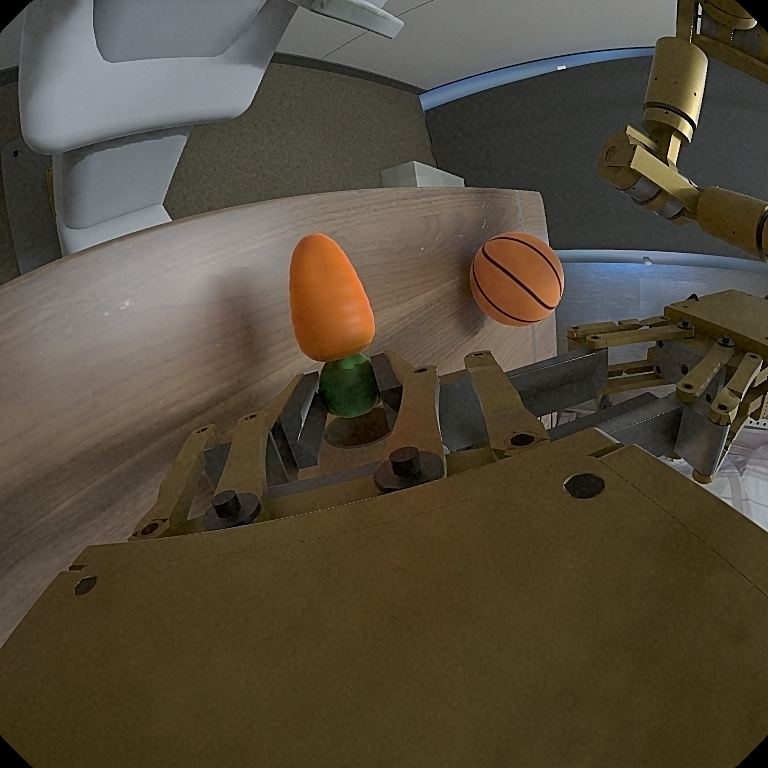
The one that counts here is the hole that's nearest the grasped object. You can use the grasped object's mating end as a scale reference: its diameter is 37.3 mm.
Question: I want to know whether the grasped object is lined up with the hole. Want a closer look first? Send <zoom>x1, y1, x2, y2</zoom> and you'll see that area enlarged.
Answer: <zoom>230, 140, 550, 460</zoom>
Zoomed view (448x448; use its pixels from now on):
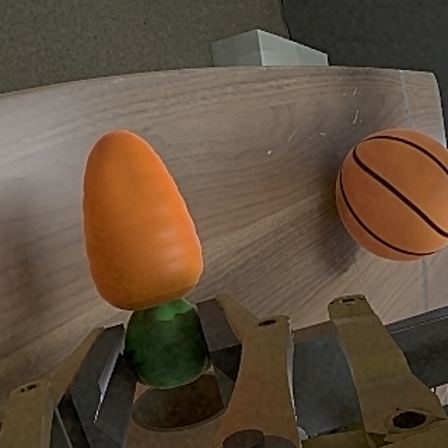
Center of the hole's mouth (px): (184, 399)
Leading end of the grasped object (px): (179, 383)
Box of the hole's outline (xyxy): [136, 374, 233, 428]
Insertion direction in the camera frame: [0.21, 0.89, 0.40]
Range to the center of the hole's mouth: 19.7 cm
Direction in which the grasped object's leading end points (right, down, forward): [0.24, 0.95, 0.18]
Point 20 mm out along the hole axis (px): (172, 354)
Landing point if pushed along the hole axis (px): (186, 408)
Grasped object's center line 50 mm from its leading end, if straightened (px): (143, 253)
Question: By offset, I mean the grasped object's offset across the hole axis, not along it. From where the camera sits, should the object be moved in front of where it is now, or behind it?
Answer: behind
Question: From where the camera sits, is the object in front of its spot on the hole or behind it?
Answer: in front
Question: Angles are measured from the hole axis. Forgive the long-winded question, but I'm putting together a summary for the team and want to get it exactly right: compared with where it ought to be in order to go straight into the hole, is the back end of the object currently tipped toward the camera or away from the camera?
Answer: Away
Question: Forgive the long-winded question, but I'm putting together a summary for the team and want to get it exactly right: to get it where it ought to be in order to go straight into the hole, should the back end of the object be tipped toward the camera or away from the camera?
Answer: Toward
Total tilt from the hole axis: 13°
